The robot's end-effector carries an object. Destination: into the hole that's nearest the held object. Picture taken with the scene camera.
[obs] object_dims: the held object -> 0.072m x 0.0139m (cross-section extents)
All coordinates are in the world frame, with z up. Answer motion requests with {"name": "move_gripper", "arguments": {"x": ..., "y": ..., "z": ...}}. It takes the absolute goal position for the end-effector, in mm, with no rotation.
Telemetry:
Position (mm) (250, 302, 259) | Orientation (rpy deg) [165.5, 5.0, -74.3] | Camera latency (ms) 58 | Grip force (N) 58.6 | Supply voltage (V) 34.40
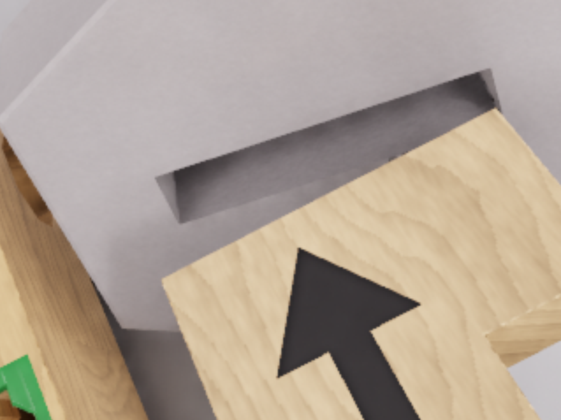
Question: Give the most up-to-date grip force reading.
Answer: 58.6 N
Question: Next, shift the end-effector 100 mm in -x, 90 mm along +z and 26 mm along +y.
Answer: {"name": "move_gripper", "arguments": {"x": 150, "y": 328, "z": 349}}
